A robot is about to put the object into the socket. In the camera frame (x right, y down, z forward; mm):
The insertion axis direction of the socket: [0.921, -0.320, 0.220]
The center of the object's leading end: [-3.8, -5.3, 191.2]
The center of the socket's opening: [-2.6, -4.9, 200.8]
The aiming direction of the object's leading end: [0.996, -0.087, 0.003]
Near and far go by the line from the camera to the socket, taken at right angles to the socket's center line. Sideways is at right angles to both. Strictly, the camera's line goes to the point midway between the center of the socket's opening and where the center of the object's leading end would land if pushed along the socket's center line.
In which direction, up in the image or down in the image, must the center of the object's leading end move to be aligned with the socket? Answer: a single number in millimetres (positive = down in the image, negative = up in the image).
1.1
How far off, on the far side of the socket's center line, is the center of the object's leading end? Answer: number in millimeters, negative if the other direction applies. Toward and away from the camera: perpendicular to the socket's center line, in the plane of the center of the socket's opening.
-9.2
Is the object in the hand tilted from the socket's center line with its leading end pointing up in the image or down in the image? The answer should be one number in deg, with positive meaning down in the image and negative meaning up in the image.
14
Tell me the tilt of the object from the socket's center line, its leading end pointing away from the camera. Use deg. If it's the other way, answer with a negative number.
-13
